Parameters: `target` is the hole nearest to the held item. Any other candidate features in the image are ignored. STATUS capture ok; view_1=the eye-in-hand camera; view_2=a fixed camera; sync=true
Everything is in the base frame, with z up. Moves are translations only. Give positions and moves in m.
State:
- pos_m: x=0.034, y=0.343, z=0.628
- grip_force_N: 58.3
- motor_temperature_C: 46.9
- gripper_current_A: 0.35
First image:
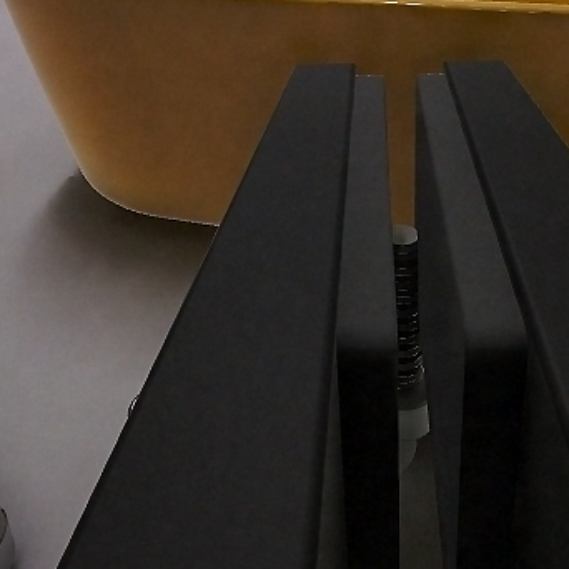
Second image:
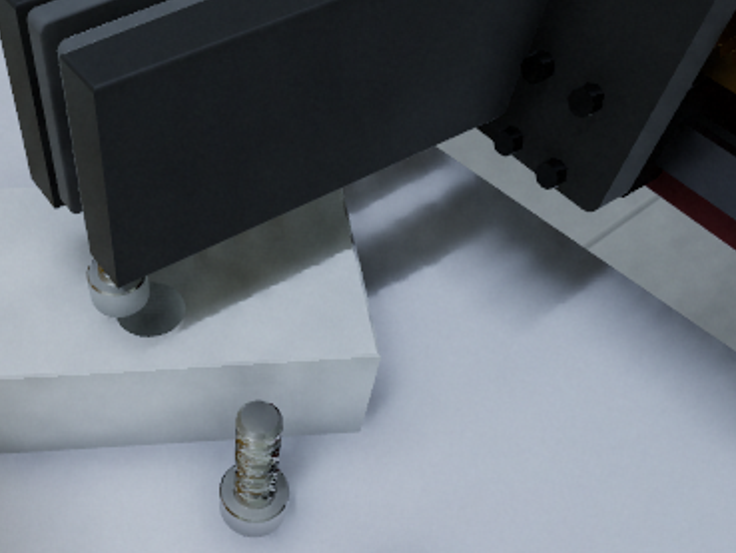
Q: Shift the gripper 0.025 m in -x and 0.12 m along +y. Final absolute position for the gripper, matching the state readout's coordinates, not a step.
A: x=0.009, y=0.463, z=0.628
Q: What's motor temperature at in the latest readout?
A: 46.9 C
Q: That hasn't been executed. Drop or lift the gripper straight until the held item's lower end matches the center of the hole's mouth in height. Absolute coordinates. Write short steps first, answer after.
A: Now at x=0.034, y=0.343, z=0.628
Move by x=0.000, y=0.000, z=-0.001
x: 0.034 + 0.000 = 0.034
y: 0.343 + 0.000 = 0.343
z: 0.628 - 0.001 = 0.627
Final answer: x=0.034, y=0.343, z=0.627
